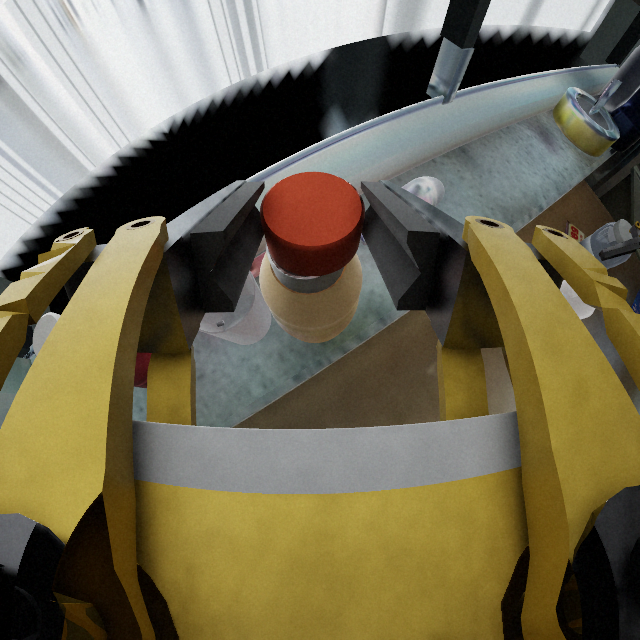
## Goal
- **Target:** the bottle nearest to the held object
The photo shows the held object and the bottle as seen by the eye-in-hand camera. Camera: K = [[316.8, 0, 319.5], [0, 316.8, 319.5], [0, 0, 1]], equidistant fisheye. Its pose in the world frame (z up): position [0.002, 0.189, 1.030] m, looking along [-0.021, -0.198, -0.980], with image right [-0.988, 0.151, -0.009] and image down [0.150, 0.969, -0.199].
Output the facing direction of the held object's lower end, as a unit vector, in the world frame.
[0.03, 0.14, -0.99]

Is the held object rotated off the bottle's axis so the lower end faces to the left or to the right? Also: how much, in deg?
left, 1°

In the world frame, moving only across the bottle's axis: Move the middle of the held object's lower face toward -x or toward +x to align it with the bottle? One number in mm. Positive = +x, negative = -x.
+3.3

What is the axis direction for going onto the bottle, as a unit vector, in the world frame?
[0.00, 0.00, -1.00]

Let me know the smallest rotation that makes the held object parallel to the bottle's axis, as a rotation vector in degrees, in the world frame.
[-8, 2, 0]

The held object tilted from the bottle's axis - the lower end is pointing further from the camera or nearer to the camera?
nearer

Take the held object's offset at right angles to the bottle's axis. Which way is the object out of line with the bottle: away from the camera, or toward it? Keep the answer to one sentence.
It is out of line away from the camera.
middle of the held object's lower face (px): (313, 235)
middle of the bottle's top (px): (306, 242)
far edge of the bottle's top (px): (303, 207)
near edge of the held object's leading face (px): (317, 276)
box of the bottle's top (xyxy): [265, 207, 347, 280]
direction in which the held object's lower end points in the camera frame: [0.00, 0.33, 0.94]
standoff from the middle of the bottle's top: 3.4 mm
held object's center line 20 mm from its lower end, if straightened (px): (311, 211)
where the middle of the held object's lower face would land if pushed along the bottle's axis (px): (313, 238)
